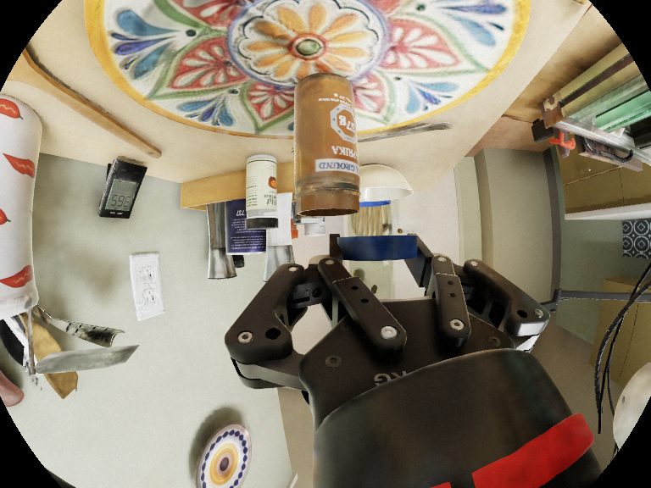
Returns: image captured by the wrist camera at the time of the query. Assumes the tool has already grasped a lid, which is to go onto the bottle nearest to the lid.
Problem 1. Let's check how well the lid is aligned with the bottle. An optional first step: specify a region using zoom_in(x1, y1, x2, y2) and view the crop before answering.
zoom_in(220, 110, 460, 350)
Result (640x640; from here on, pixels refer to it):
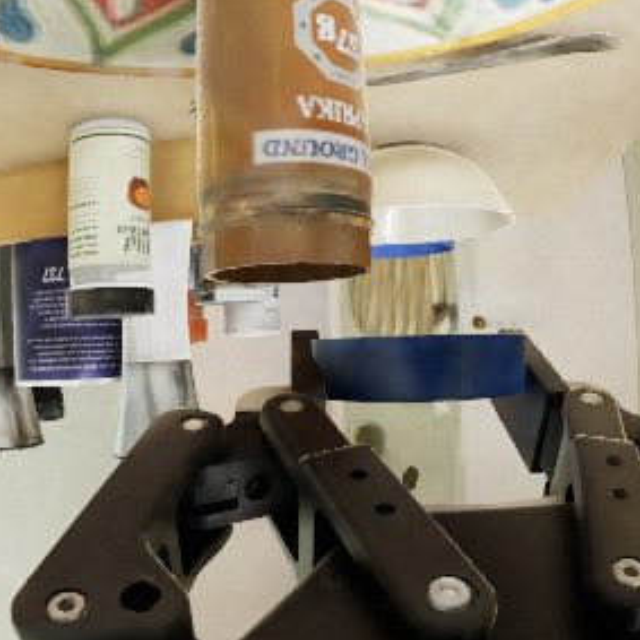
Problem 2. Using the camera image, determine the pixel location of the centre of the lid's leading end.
(418, 336)
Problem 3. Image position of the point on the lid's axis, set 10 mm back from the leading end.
(419, 378)
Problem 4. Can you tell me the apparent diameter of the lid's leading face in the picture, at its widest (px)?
214
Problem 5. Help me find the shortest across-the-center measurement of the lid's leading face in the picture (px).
4
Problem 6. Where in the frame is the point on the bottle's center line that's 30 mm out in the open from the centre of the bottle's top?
(293, 389)
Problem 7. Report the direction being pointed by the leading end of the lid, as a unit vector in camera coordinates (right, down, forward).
[-0.03, -1.00, -0.01]
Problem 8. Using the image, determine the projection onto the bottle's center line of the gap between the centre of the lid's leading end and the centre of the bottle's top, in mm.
17.6
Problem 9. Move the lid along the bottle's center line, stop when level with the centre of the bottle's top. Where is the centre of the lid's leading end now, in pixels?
(414, 262)
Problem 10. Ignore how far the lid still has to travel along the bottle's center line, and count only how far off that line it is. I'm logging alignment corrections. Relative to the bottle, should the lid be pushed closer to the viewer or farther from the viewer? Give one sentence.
It should be pushed farther from the viewer.
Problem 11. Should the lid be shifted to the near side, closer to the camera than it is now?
No
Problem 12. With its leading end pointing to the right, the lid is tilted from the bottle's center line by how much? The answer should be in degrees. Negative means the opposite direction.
0.5
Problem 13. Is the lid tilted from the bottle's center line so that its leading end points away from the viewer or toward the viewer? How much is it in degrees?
0.1 degrees away
